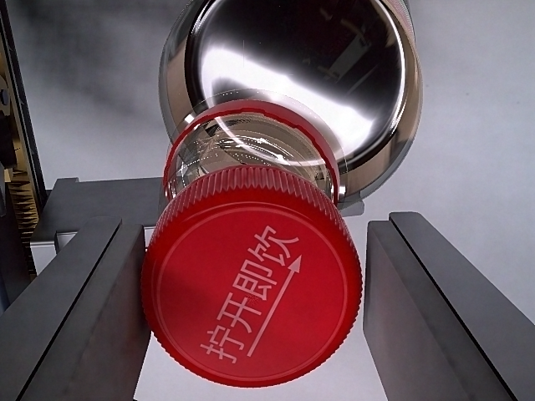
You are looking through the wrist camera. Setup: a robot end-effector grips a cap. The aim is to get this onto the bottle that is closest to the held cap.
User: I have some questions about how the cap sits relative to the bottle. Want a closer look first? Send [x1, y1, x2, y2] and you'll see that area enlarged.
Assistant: [70, 71, 400, 401]
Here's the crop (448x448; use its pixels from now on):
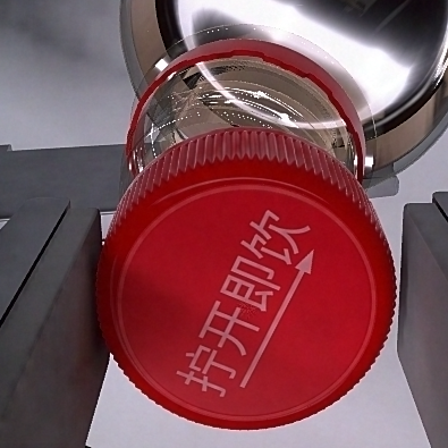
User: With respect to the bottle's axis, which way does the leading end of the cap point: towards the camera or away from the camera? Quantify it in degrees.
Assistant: 14° away
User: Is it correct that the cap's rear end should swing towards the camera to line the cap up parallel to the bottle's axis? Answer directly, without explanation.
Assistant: no
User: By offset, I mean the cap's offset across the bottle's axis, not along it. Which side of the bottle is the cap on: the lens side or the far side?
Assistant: the far side
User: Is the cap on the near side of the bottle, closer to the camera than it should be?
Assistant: No
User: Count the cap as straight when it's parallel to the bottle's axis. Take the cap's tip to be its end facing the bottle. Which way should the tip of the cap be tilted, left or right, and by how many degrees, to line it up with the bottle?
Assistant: Right, 7 degrees
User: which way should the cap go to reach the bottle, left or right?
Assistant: left
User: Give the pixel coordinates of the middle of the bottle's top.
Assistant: (223, 211)
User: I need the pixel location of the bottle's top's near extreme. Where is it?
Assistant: (257, 117)
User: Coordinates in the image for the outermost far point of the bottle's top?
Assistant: (194, 293)
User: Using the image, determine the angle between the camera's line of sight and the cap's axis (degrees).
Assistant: 23
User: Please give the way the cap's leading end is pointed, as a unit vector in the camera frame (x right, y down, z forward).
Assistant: [-0.04, -0.30, 0.95]
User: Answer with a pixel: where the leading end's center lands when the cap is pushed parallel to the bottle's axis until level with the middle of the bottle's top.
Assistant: (252, 234)
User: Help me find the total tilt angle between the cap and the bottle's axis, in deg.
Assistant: 16
